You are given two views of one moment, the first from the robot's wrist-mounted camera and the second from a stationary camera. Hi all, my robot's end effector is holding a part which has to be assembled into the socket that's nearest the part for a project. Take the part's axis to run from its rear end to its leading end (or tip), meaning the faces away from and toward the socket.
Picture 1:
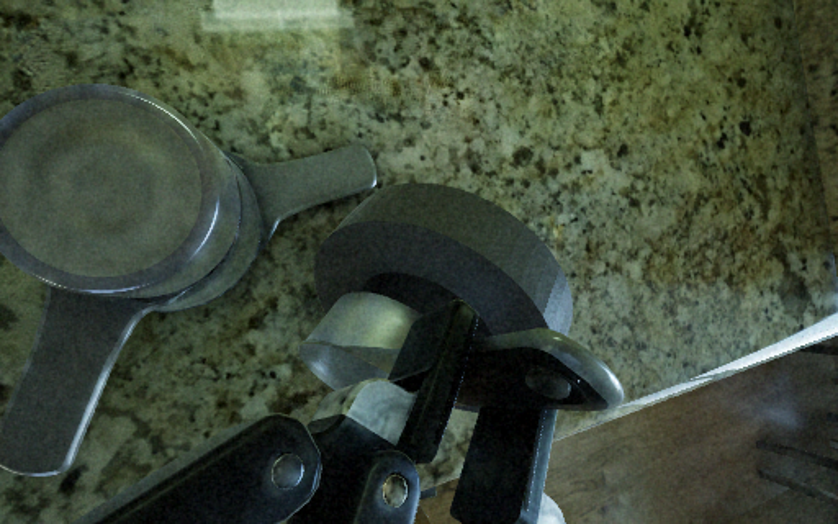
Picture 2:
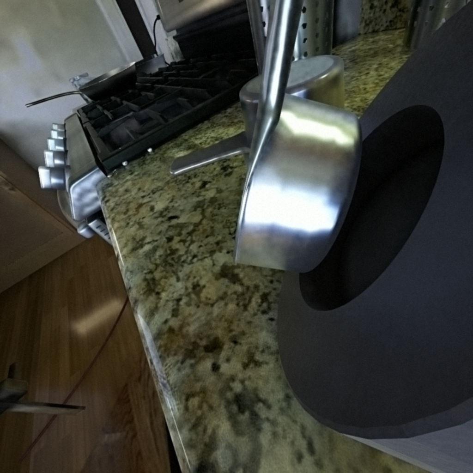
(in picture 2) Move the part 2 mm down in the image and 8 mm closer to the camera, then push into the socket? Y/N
No. Tilt the part's rear end 9° up in the image, pivoting on its leading end. Then make that move, and push it straight in.
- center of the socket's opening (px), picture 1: (422, 331)
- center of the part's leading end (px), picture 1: (397, 332)
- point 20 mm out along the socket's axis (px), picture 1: (399, 369)
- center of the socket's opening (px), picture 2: (343, 214)
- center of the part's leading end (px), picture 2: (322, 199)
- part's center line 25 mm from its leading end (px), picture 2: (253, 185)
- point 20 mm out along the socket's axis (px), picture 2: (285, 192)
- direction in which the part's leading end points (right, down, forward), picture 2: [0.97, 0.22, -0.07]
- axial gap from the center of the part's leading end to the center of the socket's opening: 6 mm
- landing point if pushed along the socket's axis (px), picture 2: (338, 205)
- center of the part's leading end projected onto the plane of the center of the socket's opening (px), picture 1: (404, 321)
